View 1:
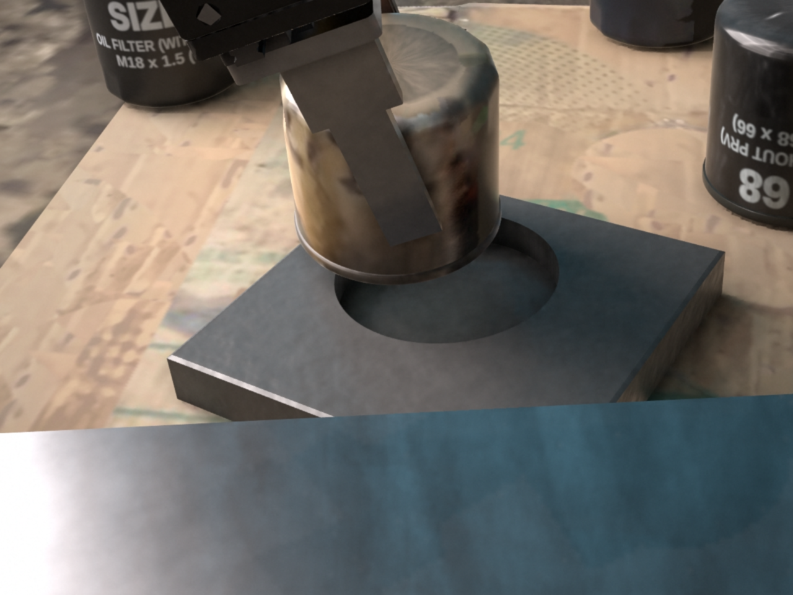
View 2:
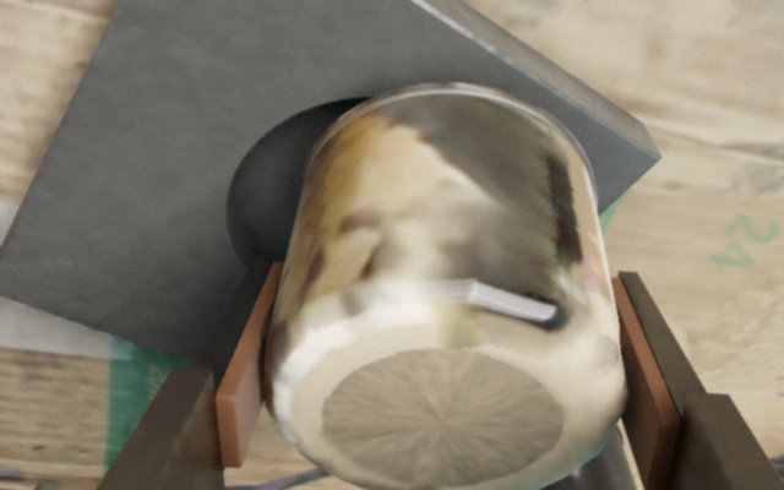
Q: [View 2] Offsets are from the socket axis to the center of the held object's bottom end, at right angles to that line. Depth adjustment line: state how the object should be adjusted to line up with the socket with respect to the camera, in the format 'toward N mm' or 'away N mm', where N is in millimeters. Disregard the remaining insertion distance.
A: away 12.1 mm

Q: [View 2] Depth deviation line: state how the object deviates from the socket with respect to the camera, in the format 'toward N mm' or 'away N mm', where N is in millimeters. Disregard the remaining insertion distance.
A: toward 12.1 mm

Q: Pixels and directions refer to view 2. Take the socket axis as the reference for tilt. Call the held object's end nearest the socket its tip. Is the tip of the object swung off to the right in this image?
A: Yes.

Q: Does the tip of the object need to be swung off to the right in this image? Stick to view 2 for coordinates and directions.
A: No.

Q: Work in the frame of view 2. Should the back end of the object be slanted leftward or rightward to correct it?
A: It should be slanted rightward.

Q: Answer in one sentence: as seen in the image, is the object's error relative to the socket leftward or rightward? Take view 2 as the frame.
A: Its error is rightward.

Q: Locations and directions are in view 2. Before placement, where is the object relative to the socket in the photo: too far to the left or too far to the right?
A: It's too far to the right.
